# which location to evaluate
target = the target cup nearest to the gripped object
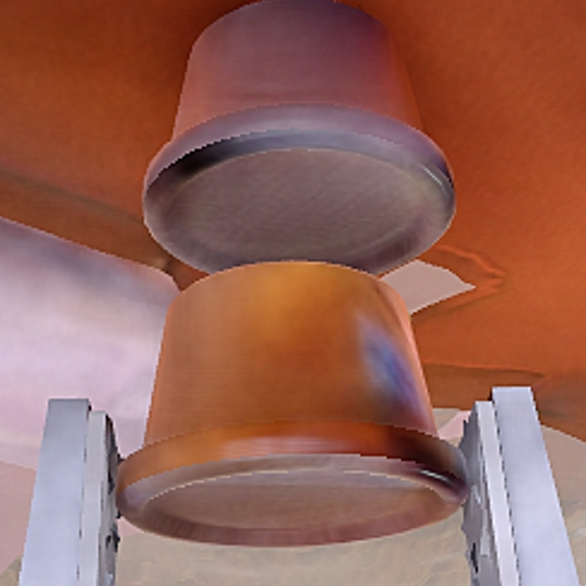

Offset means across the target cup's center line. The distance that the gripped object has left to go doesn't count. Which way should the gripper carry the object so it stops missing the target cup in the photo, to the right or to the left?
It should carry it to the right.

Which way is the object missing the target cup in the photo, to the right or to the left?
It's missing it to the left.
